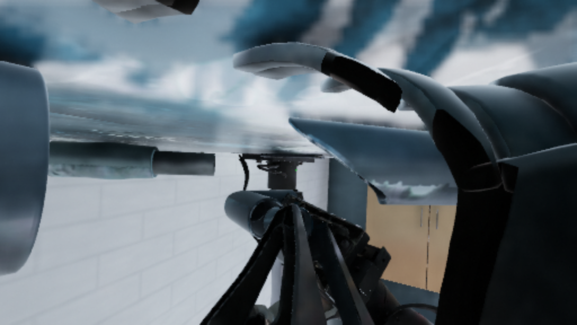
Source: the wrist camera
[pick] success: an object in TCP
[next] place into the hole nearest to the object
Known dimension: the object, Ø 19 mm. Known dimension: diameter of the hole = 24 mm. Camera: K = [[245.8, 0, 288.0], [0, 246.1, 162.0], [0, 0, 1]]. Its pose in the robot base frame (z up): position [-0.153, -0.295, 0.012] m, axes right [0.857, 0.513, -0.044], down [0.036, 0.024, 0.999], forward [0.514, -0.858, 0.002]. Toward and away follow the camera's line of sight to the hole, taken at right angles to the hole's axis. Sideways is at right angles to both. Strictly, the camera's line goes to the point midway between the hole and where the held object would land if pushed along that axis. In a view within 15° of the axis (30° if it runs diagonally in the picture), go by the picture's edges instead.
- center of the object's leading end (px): (275, 222)
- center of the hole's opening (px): (267, 218)
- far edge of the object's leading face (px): (286, 227)
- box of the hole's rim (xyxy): [250, 200, 283, 237]
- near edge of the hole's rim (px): (252, 211)
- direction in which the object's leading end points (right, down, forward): [-0.62, 0.14, 0.77]
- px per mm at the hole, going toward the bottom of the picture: 1.6
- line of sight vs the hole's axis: 29°
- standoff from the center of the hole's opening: 8 mm
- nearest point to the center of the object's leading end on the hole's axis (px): (273, 221)
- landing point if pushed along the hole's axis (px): (269, 219)
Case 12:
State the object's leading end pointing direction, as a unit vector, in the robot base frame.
[-0.13, -0.98, 0.17]
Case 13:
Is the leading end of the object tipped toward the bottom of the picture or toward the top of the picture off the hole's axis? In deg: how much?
down, 11°
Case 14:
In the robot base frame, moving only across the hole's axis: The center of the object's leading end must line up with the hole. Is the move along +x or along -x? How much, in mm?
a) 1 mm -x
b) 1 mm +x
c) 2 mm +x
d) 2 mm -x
d
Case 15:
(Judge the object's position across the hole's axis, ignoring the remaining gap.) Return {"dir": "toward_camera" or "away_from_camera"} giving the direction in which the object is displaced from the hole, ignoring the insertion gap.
{"dir": "away_from_camera"}
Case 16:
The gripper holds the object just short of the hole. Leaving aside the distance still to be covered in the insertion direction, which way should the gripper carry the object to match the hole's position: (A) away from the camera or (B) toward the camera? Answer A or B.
B
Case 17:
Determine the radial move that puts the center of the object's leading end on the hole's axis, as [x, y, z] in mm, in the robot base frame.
[-1.5, 0.0, -0.8]
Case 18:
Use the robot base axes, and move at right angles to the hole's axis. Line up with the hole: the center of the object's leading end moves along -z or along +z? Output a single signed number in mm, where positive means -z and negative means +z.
1
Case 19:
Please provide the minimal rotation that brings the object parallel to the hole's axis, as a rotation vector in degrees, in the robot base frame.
[9, 0, 7]
